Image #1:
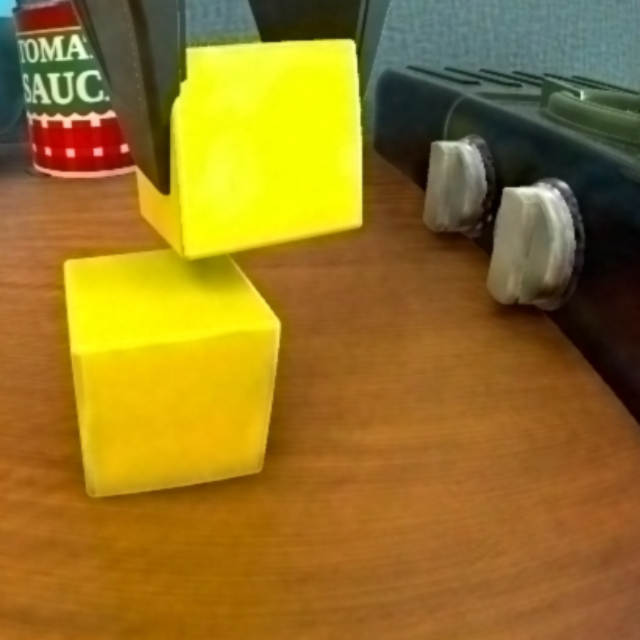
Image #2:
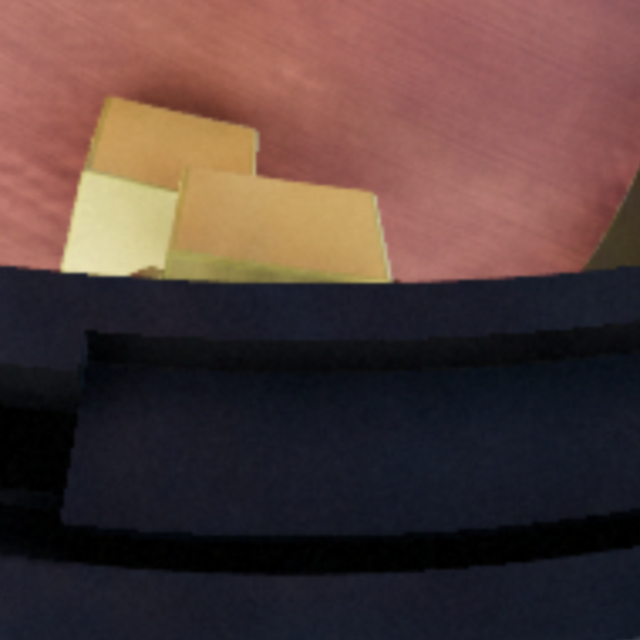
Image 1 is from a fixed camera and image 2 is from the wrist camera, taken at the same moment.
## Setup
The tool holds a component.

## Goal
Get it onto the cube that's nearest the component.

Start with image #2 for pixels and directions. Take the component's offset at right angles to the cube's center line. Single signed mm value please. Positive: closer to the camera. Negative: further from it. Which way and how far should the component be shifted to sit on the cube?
-6.8
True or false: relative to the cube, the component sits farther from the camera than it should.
False
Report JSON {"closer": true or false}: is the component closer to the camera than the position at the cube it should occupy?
{"closer": true}
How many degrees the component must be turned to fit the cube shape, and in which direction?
4° clockwise
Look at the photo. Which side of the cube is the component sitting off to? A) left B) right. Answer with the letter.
B
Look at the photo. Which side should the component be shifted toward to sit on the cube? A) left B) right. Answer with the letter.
A
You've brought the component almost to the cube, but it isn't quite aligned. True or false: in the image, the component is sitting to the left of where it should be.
False
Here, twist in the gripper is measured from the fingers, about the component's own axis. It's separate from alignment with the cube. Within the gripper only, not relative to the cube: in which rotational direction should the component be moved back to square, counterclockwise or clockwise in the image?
Counterclockwise
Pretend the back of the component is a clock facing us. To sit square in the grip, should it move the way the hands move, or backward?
It should move backward, 8°.
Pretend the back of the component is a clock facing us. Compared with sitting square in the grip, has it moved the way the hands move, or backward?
It has moved the way the hands move, 8°.
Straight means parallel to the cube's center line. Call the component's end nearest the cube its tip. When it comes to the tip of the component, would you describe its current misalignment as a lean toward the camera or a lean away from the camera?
Away
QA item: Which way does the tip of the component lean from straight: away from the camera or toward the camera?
The tip leans 6° away from the camera.
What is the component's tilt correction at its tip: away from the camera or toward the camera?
The tip needs 6° toward the camera.
